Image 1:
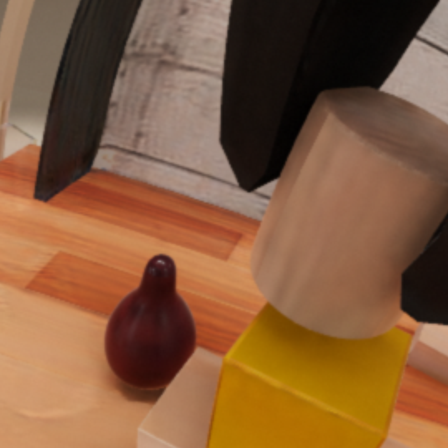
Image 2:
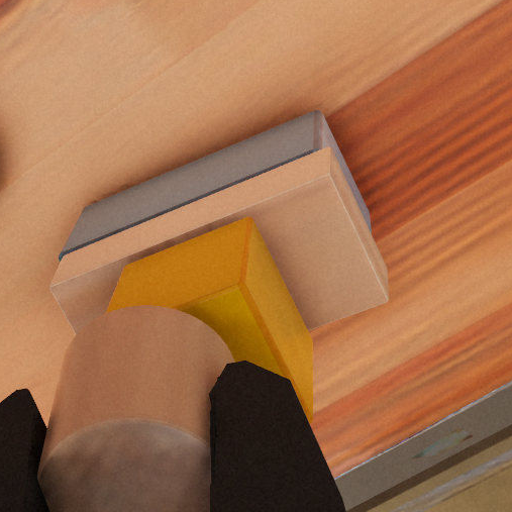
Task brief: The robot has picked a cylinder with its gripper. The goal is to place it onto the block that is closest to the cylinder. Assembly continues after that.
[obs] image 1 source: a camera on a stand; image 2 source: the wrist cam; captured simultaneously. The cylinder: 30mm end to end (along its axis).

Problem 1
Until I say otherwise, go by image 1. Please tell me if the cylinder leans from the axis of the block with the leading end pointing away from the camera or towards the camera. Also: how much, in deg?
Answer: away, 6 degrees

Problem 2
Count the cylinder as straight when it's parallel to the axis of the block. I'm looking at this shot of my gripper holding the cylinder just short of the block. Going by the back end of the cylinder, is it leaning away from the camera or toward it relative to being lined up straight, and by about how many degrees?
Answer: Toward the camera, 6°

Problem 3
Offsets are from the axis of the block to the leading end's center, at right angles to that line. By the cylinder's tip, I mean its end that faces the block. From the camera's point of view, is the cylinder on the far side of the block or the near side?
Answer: The far side

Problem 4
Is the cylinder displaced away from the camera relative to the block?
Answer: Yes
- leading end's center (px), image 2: (149, 379)
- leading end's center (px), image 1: (329, 277)
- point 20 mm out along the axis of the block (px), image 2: (192, 448)

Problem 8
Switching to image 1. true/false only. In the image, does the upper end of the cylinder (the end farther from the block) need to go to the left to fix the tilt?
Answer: true

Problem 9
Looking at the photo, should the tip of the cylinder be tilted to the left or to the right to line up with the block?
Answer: To the right.
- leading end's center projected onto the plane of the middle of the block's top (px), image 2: (154, 358)

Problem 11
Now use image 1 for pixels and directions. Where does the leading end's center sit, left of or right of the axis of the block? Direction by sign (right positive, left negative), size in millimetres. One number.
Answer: -5
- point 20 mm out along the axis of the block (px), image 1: (381, 247)
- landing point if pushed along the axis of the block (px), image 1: (315, 308)
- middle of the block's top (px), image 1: (331, 343)
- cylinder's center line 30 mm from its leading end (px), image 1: (414, 130)
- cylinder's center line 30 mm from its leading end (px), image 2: (137, 503)
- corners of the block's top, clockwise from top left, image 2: (91, 339), (243, 280), (315, 424), (167, 474)
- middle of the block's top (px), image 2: (203, 382)
